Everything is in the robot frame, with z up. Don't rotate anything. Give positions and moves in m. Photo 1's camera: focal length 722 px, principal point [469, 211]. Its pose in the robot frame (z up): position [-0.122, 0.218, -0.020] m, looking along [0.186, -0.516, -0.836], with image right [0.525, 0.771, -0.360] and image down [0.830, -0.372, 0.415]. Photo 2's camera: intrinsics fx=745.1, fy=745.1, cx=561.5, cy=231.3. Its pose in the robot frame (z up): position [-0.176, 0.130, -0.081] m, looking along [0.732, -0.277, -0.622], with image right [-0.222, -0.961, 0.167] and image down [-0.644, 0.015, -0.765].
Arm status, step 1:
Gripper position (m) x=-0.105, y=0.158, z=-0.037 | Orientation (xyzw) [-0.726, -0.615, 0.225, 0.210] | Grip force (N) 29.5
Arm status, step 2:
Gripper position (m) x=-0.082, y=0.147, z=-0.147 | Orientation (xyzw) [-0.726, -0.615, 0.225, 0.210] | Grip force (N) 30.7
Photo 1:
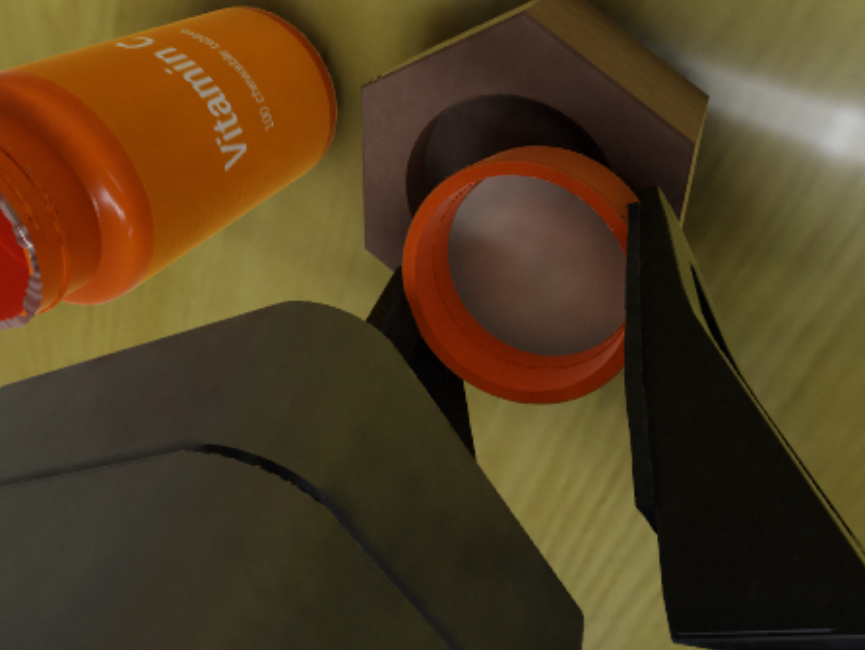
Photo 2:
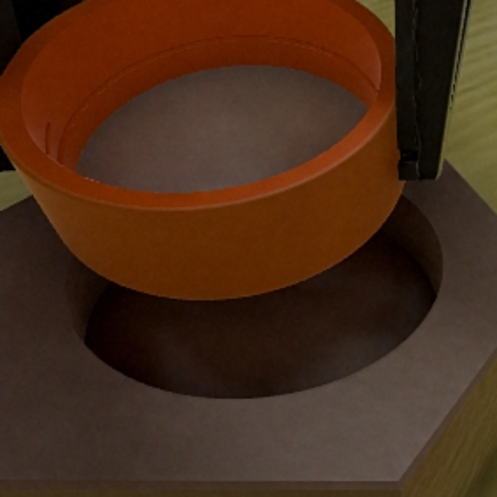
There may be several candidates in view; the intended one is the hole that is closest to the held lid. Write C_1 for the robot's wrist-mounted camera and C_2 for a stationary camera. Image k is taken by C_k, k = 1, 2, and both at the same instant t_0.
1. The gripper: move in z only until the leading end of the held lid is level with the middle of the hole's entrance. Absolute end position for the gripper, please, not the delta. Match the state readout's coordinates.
x=-0.082, y=0.147, z=-0.154
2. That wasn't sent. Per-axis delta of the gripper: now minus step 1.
x=0.023, y=-0.011, z=-0.110
